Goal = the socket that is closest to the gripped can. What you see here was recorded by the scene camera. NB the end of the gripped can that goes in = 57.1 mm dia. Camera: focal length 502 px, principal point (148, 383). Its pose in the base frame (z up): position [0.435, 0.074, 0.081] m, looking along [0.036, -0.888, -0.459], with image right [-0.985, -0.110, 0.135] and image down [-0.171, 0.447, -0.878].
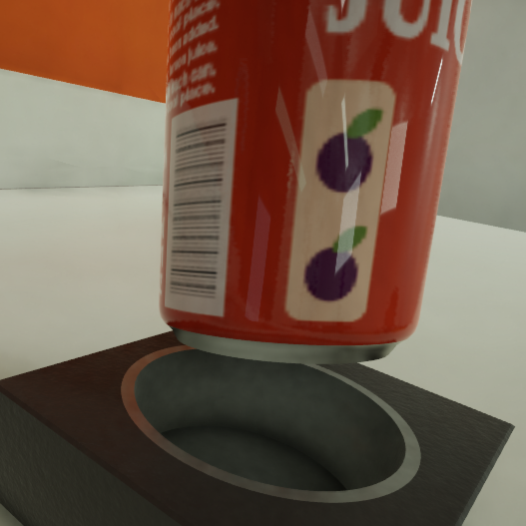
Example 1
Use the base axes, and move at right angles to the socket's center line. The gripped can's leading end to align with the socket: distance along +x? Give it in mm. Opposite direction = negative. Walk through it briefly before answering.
Move right ≈ 0.9 mm, along [-0.98, 0.21, 0.00]
Move farther from the camera ≈ -14.5 mm, along [-0.21, -0.98, 0.00]
x: 0.9 × -0.98 + -14.5 × -0.21 = 2.2 mm
Answer: 2.2

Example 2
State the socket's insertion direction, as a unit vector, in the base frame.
[0.00, 0.00, -1.00]

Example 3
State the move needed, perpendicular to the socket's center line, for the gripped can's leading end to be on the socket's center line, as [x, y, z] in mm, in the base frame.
[2.2, 14.4, 0.0]

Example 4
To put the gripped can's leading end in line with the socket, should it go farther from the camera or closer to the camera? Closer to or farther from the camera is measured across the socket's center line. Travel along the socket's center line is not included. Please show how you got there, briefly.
Leading end at (278, 343), socket at (265, 403)
Gap along the axis ≈ 9.1 mm
Pushed straight in, it lands at (268, 376)
Its miss has a component of 26.7 px farther from the camera
Scale that way ≈ 1.84 px/mm
Offset = 26.7 / 1.84 = 14.5 mm
Answer: Closer

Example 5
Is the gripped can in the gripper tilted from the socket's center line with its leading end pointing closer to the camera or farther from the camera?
Closer

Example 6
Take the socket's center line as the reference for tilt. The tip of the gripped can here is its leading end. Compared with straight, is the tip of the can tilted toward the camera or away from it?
The tip is tilted 11° toward the camera.

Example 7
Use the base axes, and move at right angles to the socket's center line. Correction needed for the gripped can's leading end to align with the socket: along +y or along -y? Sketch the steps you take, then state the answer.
Move right ≈ 0.9 mm, along [-0.98, 0.21, 0.00]
Move farther from the camera ≈ -14.5 mm, along [-0.21, -0.98, 0.00]
y: 0.9 × 0.21 + -14.5 × -0.98 = 14.4 mm
Answer: +y

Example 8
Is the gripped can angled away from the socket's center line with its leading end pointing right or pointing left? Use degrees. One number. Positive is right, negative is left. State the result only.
10

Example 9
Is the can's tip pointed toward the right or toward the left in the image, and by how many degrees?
Toward the right, 10°

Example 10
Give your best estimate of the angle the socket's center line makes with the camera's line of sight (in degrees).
63

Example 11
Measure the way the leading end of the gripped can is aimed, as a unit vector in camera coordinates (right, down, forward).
[-0.03, 0.97, 0.25]

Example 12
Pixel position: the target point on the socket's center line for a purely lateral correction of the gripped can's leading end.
(275, 366)

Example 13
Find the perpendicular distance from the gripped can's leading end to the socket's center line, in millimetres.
14.5
